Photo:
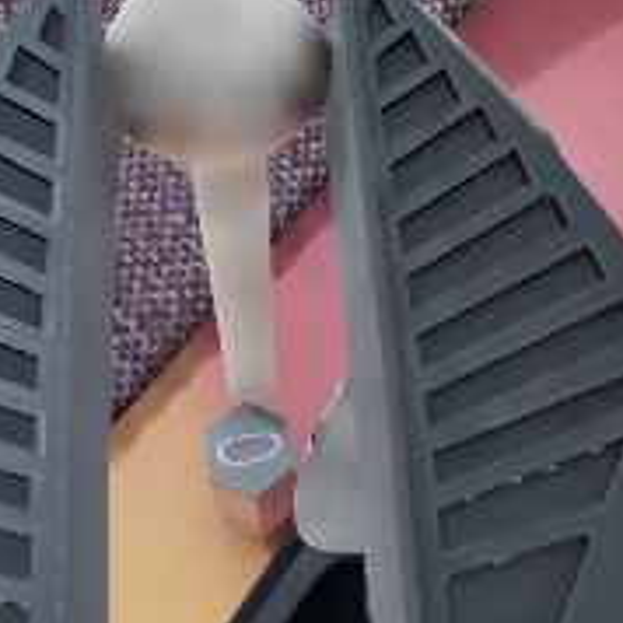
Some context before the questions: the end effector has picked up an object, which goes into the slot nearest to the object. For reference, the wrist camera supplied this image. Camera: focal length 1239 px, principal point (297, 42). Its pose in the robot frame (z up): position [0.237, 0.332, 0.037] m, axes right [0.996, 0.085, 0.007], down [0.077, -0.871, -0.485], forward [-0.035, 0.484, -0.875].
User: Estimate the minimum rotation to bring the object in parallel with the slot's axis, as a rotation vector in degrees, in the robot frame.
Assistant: [0, 0, 0]

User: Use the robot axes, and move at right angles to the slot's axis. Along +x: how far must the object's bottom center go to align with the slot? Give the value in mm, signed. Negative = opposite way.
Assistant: 0.0

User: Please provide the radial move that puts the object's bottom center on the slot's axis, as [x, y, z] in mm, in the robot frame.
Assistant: [0.0, -9.5, 0.0]

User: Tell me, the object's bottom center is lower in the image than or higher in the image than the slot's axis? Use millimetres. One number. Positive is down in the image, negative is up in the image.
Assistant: -9.4

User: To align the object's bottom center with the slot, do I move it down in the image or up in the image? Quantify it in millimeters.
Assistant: Down, 9.4 mm

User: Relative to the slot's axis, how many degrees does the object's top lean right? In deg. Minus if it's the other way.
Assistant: 0

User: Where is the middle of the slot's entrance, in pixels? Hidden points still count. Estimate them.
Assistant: (249, 448)

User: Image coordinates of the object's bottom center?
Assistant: (253, 393)

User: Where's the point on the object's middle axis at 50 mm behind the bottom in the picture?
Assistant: (244, 317)

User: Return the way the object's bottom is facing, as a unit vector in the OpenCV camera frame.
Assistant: [0.00, 0.48, 0.88]

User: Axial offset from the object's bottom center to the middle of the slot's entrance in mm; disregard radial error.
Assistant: Hard to tell when looking along the axis: roughly 0 to 14 mm. A side view would settle it.

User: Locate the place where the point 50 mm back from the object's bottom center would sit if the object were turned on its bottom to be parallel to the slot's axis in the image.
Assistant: (245, 317)

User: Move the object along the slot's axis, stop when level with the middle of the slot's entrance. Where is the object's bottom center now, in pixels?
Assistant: (254, 398)

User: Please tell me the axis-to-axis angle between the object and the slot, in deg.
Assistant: 0°
